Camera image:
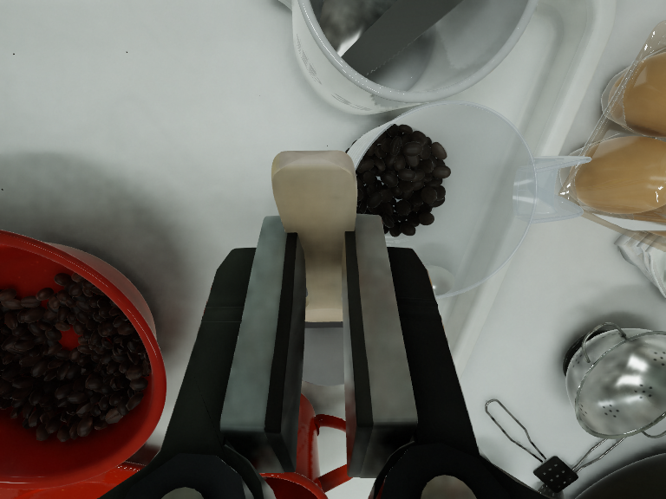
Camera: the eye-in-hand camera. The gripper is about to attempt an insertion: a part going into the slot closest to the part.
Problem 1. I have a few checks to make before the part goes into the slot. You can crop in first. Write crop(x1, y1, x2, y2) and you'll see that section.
crop(130, 179, 450, 499)
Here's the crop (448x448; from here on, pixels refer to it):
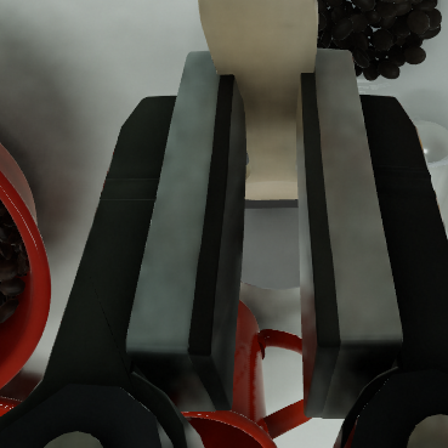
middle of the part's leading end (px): [276, 196]
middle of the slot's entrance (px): [276, 194]
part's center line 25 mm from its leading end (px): [275, 183]
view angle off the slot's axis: 9°
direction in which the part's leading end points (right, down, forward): [0.00, 0.34, 0.94]
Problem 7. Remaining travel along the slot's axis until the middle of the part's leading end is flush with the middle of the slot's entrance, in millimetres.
Unclear when looking along the axis: about 1 to 18 mm. A side view would help.
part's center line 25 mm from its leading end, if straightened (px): [271, 210]
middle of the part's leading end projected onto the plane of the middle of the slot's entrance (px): [276, 194]
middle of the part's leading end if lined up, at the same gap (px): [275, 196]
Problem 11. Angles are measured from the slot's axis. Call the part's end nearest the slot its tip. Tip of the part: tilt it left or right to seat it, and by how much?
Right by 3°
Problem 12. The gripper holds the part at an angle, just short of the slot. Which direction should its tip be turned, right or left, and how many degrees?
Right, 3 degrees
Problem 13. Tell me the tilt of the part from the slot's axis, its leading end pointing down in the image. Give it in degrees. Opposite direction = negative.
17
